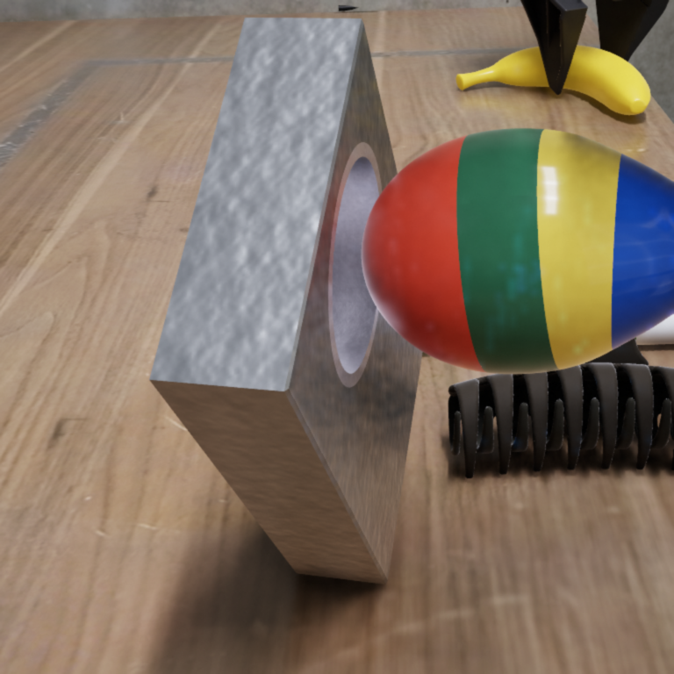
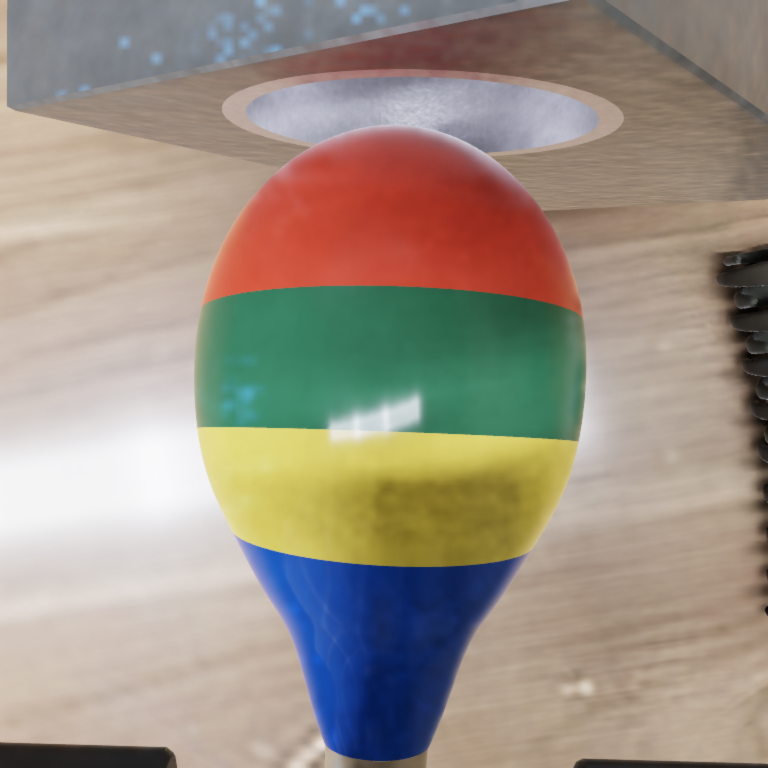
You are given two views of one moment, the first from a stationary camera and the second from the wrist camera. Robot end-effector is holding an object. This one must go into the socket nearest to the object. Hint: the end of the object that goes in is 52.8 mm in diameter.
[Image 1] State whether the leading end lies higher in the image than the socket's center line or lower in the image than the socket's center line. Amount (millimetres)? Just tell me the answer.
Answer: 2.5 mm higher

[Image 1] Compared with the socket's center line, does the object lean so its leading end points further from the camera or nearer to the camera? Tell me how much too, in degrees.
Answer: 2° further

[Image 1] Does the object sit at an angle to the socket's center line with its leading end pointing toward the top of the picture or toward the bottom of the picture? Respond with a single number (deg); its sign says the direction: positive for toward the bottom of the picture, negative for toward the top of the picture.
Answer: 4

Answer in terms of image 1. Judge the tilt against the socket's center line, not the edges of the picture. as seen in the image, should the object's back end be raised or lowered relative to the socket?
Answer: it should be lowered.

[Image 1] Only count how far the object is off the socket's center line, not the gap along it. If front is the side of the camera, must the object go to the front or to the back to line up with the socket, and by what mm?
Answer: To the back, 4.7 mm.

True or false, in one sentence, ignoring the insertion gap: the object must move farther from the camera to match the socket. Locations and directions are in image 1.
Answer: True, it must move farther from the camera.
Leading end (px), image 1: (364, 256)
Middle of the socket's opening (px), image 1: (358, 265)
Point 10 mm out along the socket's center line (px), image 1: (398, 268)
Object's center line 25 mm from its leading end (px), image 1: (466, 253)
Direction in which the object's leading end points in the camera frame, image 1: [-0.96, 0.00, 0.28]
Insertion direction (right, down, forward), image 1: [-0.97, -0.07, 0.23]
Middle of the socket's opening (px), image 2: (421, 122)
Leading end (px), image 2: (399, 131)
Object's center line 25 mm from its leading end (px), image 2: (392, 297)
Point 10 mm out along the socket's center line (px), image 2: (418, 188)
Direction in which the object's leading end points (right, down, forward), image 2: [0.04, -1.00, 0.02]
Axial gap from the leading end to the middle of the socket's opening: 2.3 mm
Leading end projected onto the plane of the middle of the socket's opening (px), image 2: (399, 116)
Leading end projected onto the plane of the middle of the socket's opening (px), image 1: (355, 255)

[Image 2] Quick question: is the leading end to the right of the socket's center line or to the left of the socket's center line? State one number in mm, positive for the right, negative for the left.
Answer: -3.3

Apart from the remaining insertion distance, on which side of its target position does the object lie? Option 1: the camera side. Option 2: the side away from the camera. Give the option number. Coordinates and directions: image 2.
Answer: 1
